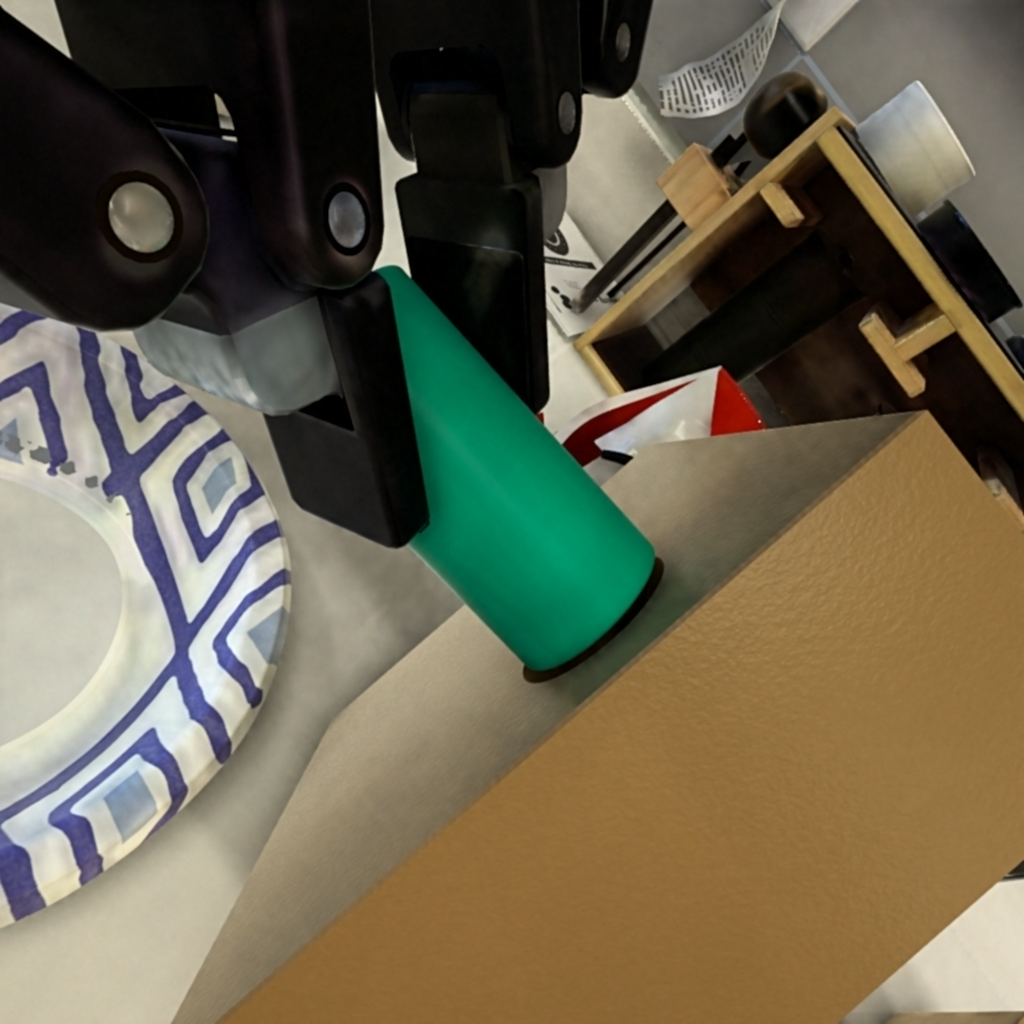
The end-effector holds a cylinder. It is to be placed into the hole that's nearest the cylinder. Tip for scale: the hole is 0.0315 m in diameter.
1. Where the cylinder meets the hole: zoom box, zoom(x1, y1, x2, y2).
zoom(330, 340, 790, 800)
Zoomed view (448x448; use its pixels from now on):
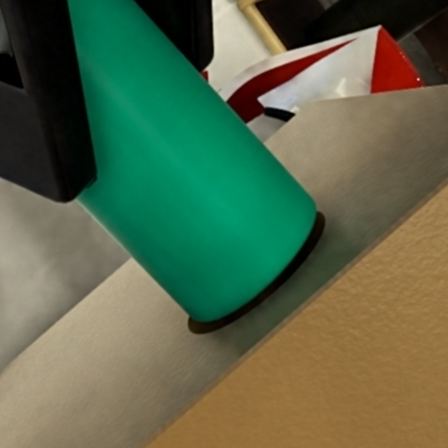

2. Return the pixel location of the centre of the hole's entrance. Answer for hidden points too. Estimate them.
(254, 269)

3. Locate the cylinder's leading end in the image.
(252, 258)

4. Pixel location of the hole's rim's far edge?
(239, 252)

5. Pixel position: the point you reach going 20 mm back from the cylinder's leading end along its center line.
(174, 177)

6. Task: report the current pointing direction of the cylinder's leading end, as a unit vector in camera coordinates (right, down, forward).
[0.69, 0.71, 0.15]

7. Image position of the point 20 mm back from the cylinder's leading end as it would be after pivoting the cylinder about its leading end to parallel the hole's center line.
(178, 172)

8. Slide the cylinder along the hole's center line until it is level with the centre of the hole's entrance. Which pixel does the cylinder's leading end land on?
(261, 268)

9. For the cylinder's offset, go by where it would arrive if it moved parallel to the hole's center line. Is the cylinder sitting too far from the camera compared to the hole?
No

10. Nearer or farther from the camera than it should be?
nearer

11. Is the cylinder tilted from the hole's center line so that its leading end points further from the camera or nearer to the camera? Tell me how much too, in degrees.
3° further

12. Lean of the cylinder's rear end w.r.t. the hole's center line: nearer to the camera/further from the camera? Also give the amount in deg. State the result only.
3° nearer

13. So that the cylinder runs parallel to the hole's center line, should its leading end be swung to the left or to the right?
left

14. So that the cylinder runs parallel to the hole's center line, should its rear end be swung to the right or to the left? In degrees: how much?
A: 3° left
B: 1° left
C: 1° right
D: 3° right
D

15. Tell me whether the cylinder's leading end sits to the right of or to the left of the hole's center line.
right

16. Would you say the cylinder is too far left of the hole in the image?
No
